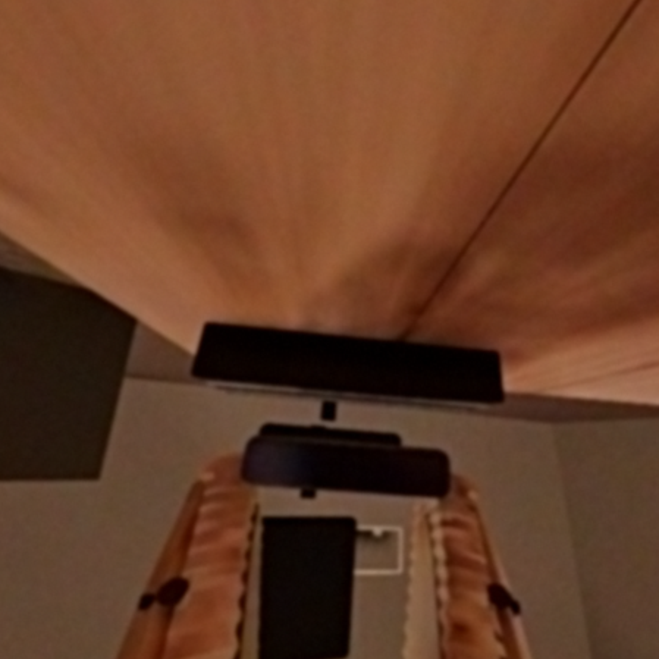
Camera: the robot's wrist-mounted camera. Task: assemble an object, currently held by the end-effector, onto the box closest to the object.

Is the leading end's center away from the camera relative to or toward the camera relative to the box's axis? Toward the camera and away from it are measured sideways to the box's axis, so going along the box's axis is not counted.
Toward

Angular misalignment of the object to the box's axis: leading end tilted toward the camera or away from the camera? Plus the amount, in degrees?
1.3 degrees away

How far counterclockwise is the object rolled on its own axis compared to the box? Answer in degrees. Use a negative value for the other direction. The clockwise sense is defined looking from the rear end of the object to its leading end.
-0.6

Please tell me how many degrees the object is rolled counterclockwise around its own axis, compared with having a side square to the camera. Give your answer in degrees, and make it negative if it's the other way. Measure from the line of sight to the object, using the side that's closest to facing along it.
-4.6

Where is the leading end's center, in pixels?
(347, 442)

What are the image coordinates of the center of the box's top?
(350, 398)

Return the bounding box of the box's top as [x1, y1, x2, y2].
[188, 376, 505, 413]

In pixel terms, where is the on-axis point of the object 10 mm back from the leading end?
(345, 465)

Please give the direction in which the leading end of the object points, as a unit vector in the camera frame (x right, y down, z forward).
[0.07, -0.93, 0.37]

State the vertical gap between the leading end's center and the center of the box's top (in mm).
25.5

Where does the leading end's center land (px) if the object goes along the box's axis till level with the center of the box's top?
(351, 389)

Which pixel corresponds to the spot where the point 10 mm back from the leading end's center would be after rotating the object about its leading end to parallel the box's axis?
(345, 465)

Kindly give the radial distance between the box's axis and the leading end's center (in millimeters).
30.5
